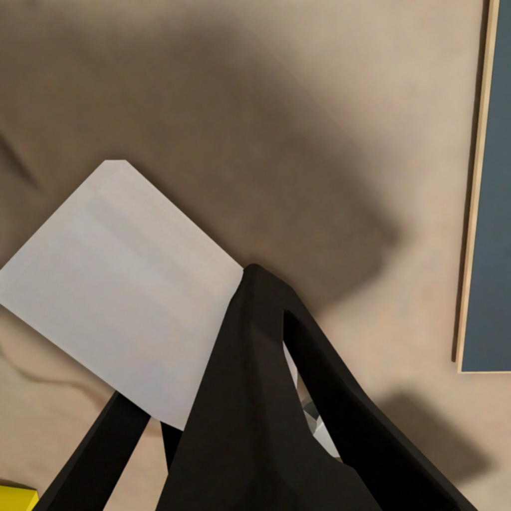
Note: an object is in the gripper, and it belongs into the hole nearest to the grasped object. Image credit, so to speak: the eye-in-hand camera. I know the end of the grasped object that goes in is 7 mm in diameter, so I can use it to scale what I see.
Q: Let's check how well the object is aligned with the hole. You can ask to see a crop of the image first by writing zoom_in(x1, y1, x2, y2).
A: zoom_in(250, 380, 360, 490)
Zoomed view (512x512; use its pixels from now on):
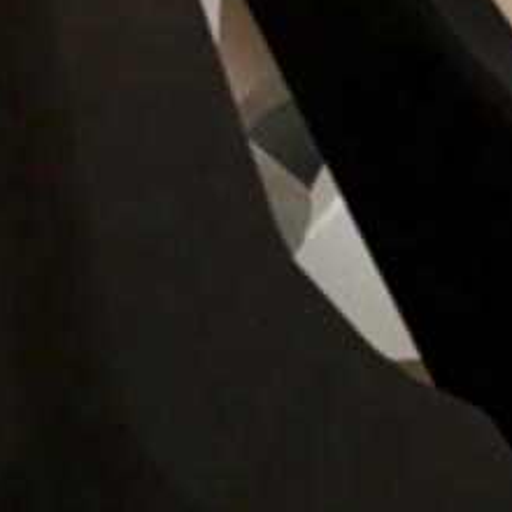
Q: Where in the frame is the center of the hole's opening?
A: (277, 158)
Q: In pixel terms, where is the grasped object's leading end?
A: (263, 235)
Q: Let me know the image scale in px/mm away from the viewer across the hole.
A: 9.6
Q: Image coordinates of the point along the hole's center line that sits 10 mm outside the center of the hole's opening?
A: (160, 58)
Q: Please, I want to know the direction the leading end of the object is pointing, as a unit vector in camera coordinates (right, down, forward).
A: [0.69, 0.65, 0.30]
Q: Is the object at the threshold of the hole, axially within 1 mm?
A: Yes
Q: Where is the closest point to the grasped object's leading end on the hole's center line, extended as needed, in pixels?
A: (271, 153)
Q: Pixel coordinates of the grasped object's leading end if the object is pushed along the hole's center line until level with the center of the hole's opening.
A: (269, 241)
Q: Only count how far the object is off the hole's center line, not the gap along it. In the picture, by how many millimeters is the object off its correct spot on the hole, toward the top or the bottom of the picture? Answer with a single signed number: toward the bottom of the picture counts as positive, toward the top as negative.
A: +4 mm
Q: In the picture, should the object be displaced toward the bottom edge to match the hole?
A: No
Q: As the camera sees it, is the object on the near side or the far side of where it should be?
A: the near side
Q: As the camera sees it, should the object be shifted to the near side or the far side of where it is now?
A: the far side
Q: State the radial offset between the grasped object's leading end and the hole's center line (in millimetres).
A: 6 mm
